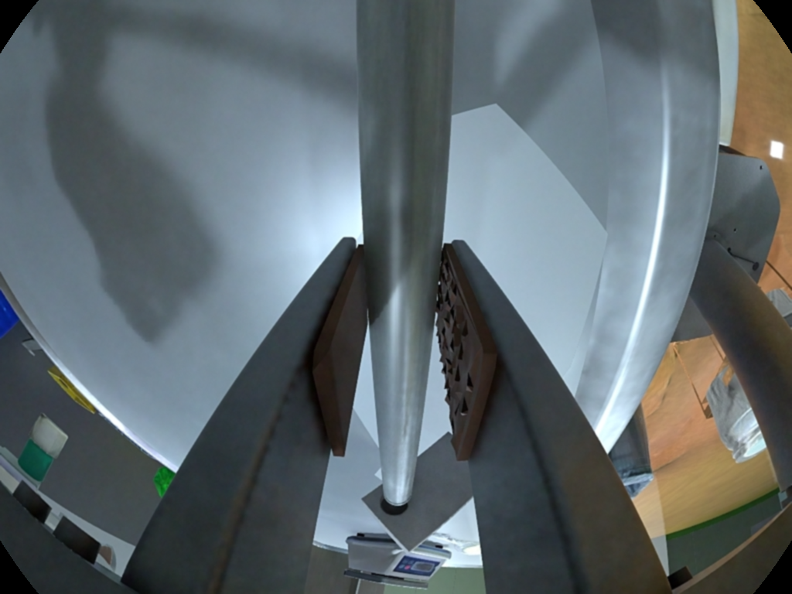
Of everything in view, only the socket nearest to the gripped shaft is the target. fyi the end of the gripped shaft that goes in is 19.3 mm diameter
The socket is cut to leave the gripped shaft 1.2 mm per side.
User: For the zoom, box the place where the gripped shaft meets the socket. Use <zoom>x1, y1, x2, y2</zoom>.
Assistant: <zoom>350, 440, 450, 540</zoom>
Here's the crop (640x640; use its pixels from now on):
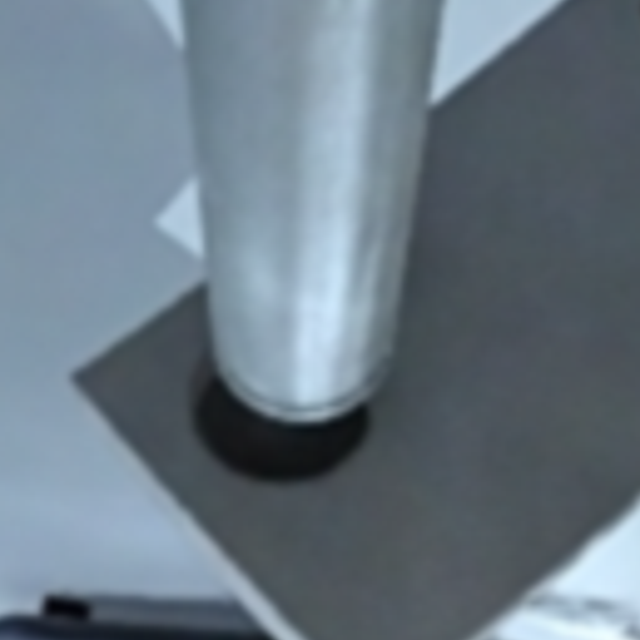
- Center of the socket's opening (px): (281, 398)
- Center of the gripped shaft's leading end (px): (302, 342)
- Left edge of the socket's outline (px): (187, 397)
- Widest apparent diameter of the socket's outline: 187 px
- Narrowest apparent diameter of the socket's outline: 168 px
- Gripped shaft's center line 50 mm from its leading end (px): (306, 184)
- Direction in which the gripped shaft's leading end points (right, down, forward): [0.00, 0.79, 0.61]
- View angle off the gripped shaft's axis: 17°
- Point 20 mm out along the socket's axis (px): (281, 356)
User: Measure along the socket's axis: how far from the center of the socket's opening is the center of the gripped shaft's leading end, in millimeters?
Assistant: Unclear from nearly end-on: about 3 to 29 mm. A side view would settle it.
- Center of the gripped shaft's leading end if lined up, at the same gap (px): (281, 357)
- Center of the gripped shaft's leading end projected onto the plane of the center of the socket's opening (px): (300, 384)
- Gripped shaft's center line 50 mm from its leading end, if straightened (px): (308, 197)
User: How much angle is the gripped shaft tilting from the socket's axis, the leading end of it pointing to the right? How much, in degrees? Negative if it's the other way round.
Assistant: 0
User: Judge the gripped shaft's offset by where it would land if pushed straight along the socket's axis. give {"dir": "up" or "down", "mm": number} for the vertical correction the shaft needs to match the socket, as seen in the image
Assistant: {"dir": "down", "mm": 1.8}
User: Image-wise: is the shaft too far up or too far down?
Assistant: Too far up
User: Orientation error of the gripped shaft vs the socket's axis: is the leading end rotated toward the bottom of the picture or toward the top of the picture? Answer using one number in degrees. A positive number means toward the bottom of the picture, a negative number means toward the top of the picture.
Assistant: +2
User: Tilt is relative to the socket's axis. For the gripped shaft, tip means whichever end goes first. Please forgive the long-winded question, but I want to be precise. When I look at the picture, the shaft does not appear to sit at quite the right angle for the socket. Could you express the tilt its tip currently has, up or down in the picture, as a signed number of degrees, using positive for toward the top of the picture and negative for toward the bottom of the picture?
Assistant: -2°
